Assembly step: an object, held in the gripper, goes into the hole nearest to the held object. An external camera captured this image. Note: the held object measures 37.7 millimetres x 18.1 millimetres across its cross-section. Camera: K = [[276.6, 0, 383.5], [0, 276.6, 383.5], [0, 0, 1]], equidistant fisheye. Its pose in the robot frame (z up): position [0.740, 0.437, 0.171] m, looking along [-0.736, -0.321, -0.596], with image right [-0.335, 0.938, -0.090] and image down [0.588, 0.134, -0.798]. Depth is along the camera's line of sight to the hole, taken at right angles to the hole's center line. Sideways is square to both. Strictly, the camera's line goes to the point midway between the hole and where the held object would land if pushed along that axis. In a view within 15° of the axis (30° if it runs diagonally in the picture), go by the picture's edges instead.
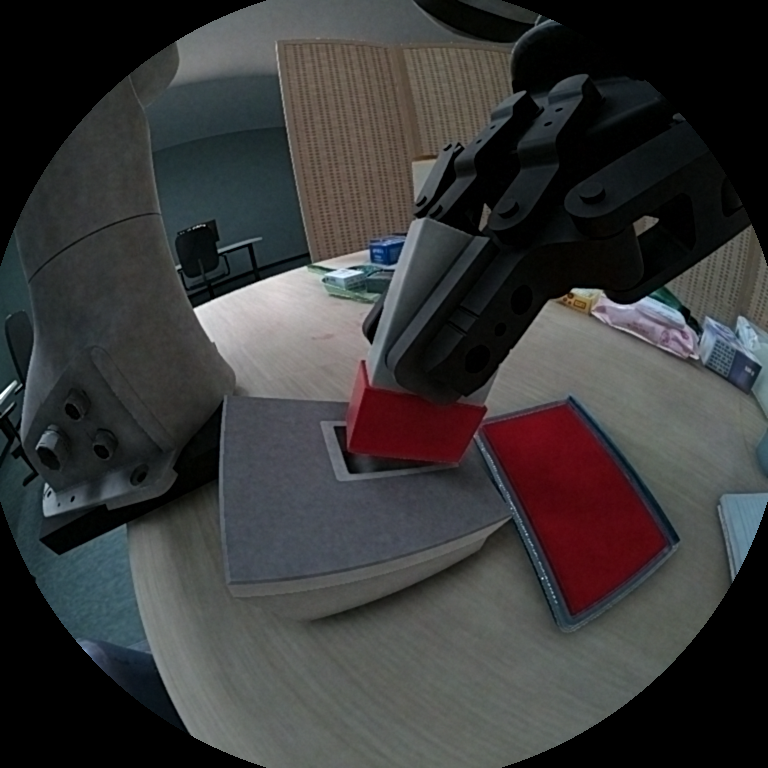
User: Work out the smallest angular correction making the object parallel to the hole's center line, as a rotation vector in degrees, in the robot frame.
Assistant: [-6, 4, -3]
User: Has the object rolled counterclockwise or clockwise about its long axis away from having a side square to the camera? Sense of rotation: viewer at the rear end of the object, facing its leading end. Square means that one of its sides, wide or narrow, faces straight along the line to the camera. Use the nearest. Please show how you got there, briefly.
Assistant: Across its leading end, its midline runs from [346, 433] to [451, 446]
Square to the camera, that would run from [350, 419] to [454, 460]
So it's rolled about 25° counterclockwise
Answer: Counterclockwise
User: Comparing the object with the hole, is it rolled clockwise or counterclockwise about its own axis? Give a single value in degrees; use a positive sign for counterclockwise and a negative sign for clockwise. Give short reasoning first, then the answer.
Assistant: Across its leading end, its midline runs from [346, 433] to [451, 446]
Matched to the hole, that would run from [349, 444] to [445, 436]
So it's rolled about 16° clockwise
Answer: -16
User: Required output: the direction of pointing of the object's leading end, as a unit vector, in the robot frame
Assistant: [0.28, -0.28, -0.92]
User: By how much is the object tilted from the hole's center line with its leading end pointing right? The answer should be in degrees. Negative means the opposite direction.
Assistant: 7
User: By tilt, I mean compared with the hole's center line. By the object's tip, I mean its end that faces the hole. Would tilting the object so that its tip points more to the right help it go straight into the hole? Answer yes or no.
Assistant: no
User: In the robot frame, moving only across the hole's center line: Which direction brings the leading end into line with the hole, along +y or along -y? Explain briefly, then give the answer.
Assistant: Move right ≈ -1.6 mm, along [0.11, 0.92, -0.38]
Move to the far side ≈ 1.2 mm, along [-0.97, 0.02, -0.23]
y: -1.6 × 0.92 + 1.2 × 0.02 = -1.4 mm
Answer: -y
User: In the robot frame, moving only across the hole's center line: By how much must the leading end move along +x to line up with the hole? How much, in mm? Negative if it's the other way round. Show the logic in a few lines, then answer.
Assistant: Move right ≈ -1.6 mm, along [0.11, 0.92, -0.38]
Move to the far side ≈ 1.2 mm, along [-0.97, 0.02, -0.23]
x: -1.6 × 0.11 + 1.2 × -0.97 = -1.3 mm
Answer: -1.3
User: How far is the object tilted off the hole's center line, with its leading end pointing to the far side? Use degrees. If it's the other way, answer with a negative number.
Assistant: -4
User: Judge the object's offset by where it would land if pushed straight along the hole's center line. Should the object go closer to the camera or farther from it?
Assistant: Farther
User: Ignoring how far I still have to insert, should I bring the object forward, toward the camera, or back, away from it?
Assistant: I should bring it back.
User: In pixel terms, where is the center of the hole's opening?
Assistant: [393, 446]
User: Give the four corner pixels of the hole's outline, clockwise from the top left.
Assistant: [332, 425], [425, 425], [449, 463], [348, 474]
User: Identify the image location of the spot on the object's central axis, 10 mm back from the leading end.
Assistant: [412, 416]
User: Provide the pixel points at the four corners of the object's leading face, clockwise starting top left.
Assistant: [345, 416], [443, 430], [459, 463], [347, 452]
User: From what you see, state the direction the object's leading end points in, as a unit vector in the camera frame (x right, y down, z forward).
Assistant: [-0.27, 0.86, 0.43]
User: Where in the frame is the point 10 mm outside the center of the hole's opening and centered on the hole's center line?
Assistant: [405, 426]
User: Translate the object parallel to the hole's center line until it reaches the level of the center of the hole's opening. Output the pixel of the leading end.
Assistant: [396, 450]
